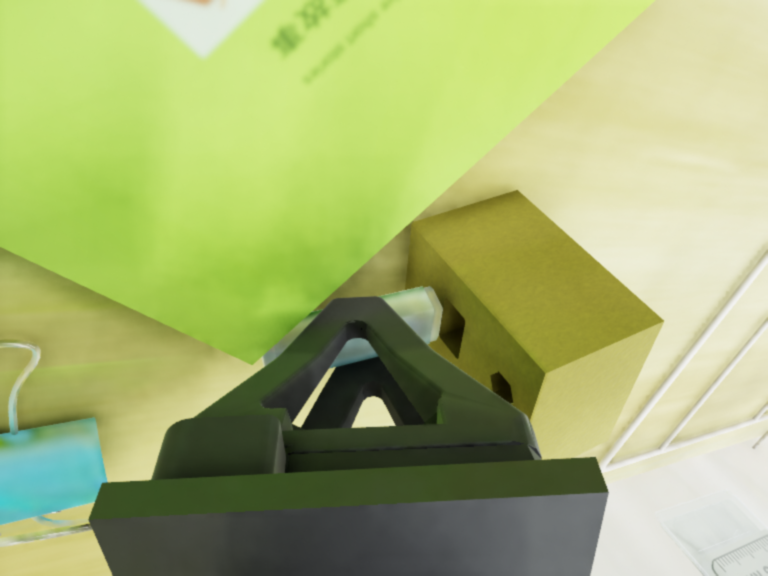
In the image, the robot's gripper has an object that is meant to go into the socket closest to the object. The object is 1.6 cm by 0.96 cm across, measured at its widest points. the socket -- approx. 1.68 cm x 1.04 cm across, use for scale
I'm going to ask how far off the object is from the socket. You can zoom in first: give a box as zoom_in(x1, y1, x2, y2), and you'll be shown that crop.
zoom_in(260, 190, 530, 460)
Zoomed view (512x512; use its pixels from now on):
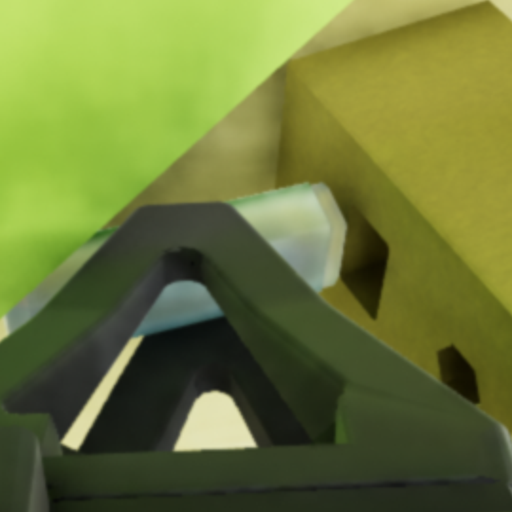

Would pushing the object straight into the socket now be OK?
No. Swing the object's back end 7° toward the bottom of the picture and 8° to the near side, pivoting on its leading end. Twist it 4° counterclockwise, as seen from its back end. Move the object 5.8 mm toward the bottom of the picture and 1.9 mm to the near side. Then guide it straight in.

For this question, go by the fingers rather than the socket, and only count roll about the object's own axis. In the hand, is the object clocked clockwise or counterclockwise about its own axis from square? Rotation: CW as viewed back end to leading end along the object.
Clockwise

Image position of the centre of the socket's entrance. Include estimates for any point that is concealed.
[363, 263]

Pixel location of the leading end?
[333, 233]

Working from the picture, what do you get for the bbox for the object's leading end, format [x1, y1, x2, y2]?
[318, 179, 349, 286]

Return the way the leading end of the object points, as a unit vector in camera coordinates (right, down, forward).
[0.95, -0.21, 0.24]

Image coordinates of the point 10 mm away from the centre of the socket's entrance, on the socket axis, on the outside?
[307, 284]

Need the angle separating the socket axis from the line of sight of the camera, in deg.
63°

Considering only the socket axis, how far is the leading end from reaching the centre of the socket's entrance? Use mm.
2.1 mm

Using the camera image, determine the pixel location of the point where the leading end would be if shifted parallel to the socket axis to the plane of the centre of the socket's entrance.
[344, 229]
